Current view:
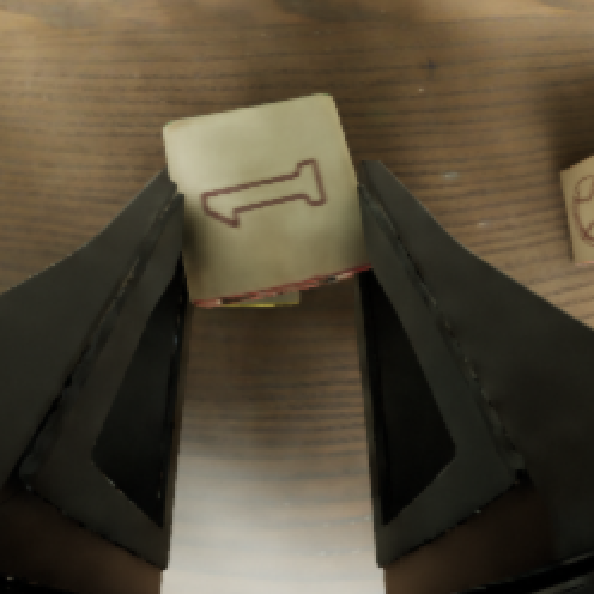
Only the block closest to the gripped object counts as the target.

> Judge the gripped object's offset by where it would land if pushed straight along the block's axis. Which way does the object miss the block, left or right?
right
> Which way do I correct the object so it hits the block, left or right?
left
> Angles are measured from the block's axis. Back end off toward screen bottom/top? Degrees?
Toward screen top, 4°
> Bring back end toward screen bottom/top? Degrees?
Toward screen bottom, 4°
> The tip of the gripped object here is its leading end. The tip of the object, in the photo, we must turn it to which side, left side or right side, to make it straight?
right
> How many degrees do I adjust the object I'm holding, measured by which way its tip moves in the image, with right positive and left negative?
2°
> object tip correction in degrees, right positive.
2
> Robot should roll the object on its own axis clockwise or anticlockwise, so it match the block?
clockwise
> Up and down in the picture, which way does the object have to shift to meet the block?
Down
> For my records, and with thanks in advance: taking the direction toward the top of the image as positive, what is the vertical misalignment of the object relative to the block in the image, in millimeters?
+2.5 mm
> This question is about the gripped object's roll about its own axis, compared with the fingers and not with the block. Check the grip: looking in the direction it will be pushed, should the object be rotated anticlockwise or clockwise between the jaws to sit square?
It should be rotated clockwise between the jaws.
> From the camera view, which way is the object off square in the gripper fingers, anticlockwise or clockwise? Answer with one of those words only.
anticlockwise
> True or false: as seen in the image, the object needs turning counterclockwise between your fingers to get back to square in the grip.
False
